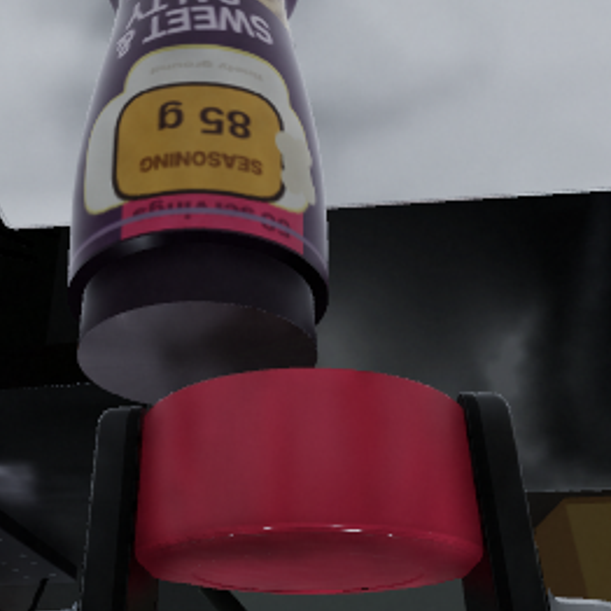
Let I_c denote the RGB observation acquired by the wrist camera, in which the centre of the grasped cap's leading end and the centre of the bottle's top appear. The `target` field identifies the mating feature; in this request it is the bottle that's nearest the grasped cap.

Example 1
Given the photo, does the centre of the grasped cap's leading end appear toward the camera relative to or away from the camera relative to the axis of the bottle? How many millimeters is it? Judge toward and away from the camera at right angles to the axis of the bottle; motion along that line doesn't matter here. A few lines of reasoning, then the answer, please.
Leading end at (302, 431), bottle at (198, 362)
Gap along the axis ≈ 16.5 mm
Pushed straight on, it lands at (296, 337)
Its miss has a component of 22.8 px toward the camera
Scale that way ≈ 2.65 px/mm
Offset = 22.8 / 2.65 = 8.6 mm
Final answer: Toward, 8.6 mm

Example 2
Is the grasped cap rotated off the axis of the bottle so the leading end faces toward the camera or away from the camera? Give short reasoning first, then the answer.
If it were straight, the grasped cap would be seen about 69° from end-on
It's seen about 71° from end-on
Its back end leans 71 - 69 = 2° away from the camera, so its leading end points toward the camera
Final answer: Toward
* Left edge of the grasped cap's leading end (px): (143, 430)
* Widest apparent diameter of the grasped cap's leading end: 324 px
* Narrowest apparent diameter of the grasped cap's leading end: 110 px
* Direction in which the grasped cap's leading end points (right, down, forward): [0.01, -0.86, 0.51]
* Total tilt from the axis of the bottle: 3°
